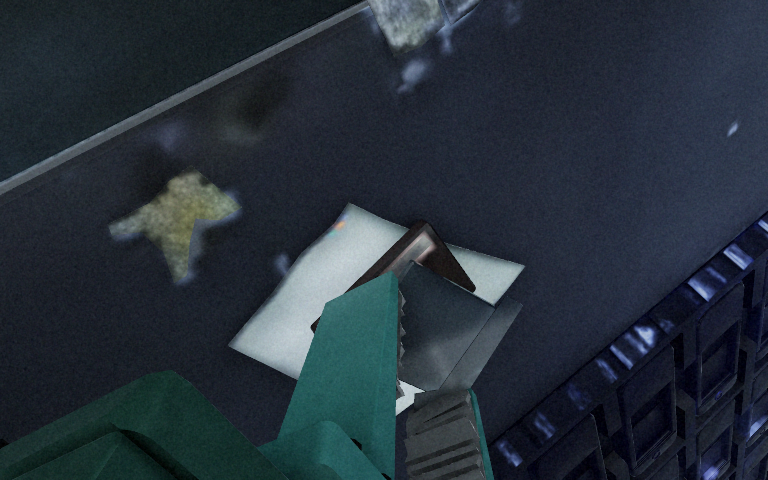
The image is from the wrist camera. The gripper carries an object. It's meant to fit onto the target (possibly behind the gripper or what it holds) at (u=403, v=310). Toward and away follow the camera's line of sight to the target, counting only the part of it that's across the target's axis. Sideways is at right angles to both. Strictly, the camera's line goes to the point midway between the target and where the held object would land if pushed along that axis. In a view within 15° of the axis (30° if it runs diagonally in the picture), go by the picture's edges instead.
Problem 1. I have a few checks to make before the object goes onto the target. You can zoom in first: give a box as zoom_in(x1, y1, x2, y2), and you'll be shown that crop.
zoom_in(290, 150, 560, 420)
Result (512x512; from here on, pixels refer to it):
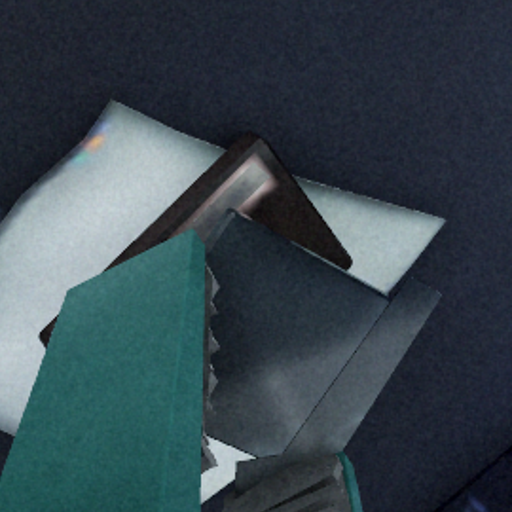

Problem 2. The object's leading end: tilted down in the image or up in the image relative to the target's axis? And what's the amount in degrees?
Up, 10°

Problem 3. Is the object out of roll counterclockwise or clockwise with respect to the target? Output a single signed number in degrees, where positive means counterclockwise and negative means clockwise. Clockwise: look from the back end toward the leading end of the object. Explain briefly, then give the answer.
Across its leading end, its midline runs from (192, 423) to (311, 250)
Matched to the target, that would run from (167, 405) to (335, 270)
So it's rolled about 19° counterclockwise
Answer: 19

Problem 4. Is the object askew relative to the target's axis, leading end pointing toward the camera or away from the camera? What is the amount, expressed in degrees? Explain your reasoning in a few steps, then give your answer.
Leading end at (250, 338)
10 mm back along its center line: (267, 369)
If it were straight, that would be at (282, 369)
The difference has a component of 8.9 px toward the camera
At about 4.16 px/mm, that's 8.9 / 4.16 = 2.1 mm
Its back end leans asin(2.1 / 10) = 12° that way, so its leading end points away from the camera
Answer: Away, 12°

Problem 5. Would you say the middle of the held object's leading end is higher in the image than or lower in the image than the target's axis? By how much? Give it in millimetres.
Higher, 0.1 mm

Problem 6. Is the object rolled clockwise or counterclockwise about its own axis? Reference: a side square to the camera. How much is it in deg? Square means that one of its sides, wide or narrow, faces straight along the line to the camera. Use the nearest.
Counterclockwise, 30°
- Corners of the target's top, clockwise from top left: (44, 353), (265, 136), (358, 264), (169, 457)
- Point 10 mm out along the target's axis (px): (242, 331)
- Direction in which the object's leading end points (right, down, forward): [-0.20, -0.32, 0.93]
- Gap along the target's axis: 13.3 mm
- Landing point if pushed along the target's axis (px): (214, 303)
